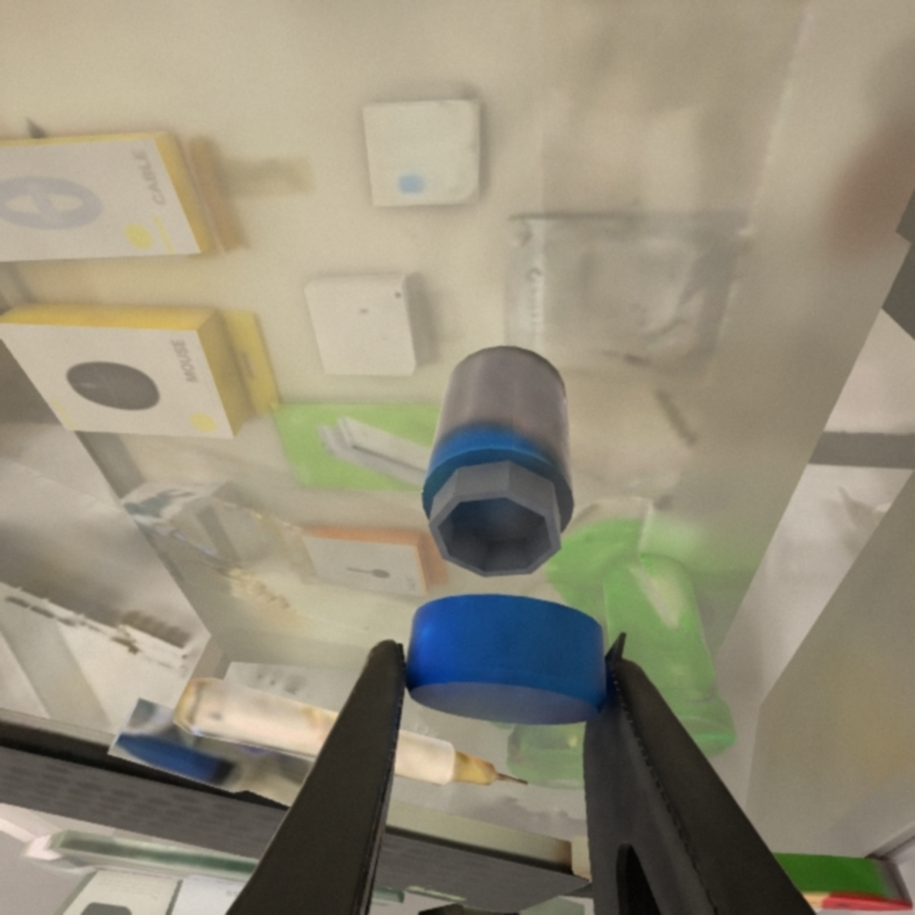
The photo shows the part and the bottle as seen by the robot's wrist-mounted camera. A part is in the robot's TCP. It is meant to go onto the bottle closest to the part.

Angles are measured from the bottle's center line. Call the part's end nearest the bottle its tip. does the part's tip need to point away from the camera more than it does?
yes
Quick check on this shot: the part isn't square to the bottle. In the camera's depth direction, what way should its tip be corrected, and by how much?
Away from the camera, 14°
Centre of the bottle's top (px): (494, 537)
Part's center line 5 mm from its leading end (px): (504, 666)
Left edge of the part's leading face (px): (413, 620)
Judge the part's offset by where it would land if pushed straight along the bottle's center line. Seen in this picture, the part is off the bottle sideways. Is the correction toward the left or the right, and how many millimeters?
Toward the left, 3 mm
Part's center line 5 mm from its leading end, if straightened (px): (504, 663)
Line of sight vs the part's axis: 72 degrees
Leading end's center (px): (506, 629)
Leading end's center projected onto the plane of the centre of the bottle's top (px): (510, 548)
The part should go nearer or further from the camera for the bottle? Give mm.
Nearer, 2 mm.
